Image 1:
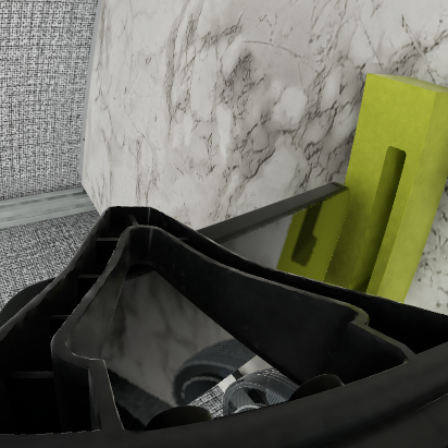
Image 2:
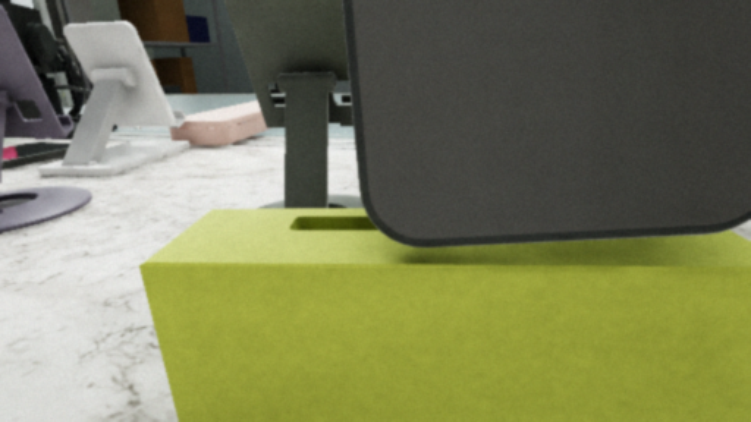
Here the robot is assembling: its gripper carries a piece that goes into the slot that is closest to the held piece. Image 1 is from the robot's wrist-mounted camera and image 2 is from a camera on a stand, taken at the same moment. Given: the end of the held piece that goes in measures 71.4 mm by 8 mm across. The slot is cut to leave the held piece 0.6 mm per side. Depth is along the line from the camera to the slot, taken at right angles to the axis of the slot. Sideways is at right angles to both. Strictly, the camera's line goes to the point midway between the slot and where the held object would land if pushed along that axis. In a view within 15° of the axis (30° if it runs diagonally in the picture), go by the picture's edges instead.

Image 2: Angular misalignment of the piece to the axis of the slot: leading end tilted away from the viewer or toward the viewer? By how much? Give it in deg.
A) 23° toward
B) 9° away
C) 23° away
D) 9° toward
D
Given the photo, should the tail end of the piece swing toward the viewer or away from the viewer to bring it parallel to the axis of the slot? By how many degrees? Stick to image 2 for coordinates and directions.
toward, 9°
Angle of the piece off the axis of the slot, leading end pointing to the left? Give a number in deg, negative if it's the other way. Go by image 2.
-6
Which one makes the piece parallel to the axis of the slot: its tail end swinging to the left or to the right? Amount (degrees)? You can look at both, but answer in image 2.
right, 6°
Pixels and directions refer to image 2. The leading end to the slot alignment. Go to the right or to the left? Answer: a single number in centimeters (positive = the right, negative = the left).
-2.27
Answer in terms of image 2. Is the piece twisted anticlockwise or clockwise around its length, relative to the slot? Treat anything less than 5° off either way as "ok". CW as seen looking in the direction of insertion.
ok
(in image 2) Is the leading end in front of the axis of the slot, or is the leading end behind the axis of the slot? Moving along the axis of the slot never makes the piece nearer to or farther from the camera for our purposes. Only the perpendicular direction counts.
in front
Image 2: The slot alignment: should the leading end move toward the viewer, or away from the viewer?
away
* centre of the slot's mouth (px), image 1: [376, 228]
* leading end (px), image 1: [327, 249]
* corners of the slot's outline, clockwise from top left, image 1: [388, 144], [407, 152], [362, 300], [347, 290]
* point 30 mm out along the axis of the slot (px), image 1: [334, 248]
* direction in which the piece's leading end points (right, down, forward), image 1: [0.61, -0.14, 0.78]
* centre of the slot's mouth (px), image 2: [442, 222]
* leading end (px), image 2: [554, 238]
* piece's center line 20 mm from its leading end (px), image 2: [553, 130]
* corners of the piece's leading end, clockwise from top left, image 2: [399, 241], [713, 225], [743, 235], [396, 251]
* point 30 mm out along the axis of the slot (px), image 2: [445, 91]
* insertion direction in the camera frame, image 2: [0.03, 0.94, 0.35]
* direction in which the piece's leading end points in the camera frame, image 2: [0.08, 0.98, 0.17]
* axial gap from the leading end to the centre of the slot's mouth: 0.45 cm
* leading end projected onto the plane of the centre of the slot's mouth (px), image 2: [551, 260]
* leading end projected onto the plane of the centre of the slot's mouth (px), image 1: [332, 246]
